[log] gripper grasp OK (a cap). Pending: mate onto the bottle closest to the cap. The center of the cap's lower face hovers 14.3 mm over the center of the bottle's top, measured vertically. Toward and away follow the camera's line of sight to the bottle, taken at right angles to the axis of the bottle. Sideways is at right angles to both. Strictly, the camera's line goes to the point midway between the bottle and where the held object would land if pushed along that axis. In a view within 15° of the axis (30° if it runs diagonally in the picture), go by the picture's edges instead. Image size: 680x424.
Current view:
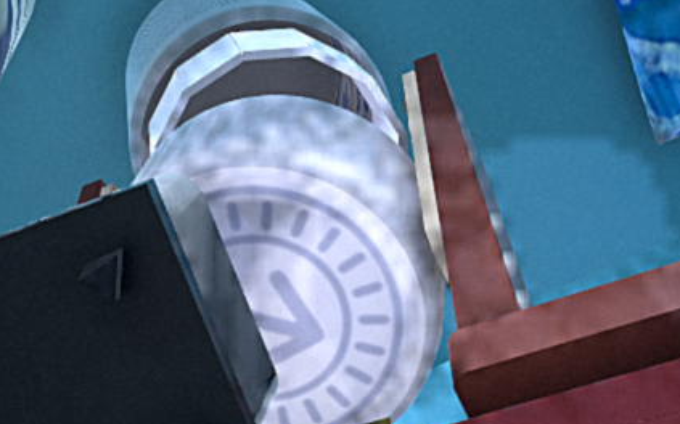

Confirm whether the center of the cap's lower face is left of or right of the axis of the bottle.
Left
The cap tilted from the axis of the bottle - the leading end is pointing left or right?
Right
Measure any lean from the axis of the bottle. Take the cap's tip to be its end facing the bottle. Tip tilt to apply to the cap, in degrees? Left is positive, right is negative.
+15°
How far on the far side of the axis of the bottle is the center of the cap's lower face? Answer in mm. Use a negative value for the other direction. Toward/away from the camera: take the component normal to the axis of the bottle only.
5.7
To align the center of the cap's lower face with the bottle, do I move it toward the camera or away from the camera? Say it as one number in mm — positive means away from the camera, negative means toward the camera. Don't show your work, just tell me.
-5.7
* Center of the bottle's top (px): (282, 176)
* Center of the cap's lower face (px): (281, 249)
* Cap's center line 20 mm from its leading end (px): (263, 308)
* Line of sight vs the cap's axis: 24°
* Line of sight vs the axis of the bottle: 17°
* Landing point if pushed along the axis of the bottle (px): (269, 221)
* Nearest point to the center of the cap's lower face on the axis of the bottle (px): (295, 201)
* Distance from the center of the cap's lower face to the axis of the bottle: 7.4 mm
